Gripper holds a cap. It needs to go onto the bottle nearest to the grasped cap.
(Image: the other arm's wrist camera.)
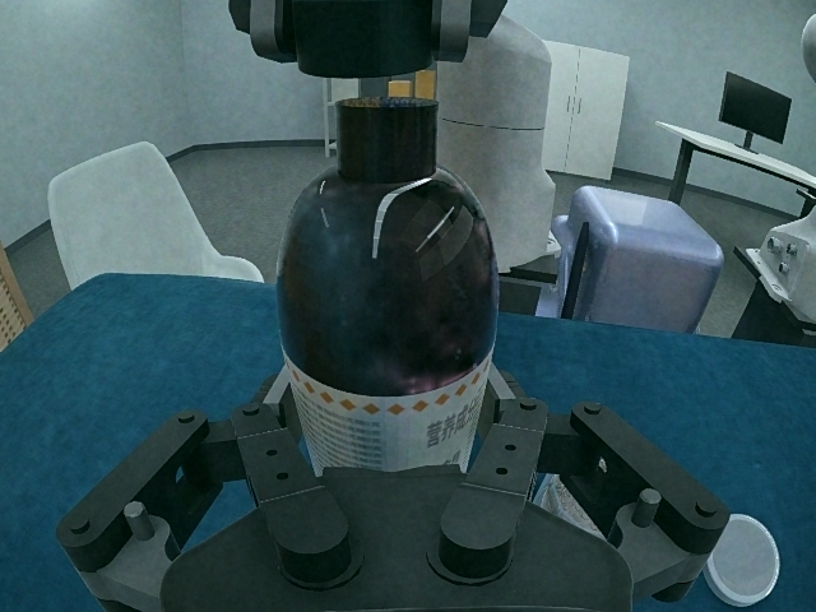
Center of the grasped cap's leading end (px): [365, 60]
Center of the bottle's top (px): [386, 100]
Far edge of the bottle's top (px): [385, 96]
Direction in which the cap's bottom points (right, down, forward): [-0.02, 0.67, 0.75]

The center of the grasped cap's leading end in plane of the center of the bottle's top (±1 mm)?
No
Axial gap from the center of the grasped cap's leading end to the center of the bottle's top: 9.6 mm
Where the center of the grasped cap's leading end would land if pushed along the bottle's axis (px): [365, 104]

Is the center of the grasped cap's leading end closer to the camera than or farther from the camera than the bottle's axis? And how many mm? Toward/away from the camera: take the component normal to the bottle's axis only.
Can't tell exactly from this view: probably between 13.0 mm closer and 0.0 mm. A closer look or another angle would help.

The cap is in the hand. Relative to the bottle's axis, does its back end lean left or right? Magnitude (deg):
1 degree left

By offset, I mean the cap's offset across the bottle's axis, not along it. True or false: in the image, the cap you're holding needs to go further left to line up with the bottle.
False

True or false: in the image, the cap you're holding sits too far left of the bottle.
True

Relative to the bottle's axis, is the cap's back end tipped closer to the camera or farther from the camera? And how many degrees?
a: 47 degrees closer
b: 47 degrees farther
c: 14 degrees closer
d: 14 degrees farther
c

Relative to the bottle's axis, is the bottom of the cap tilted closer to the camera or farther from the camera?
Farther
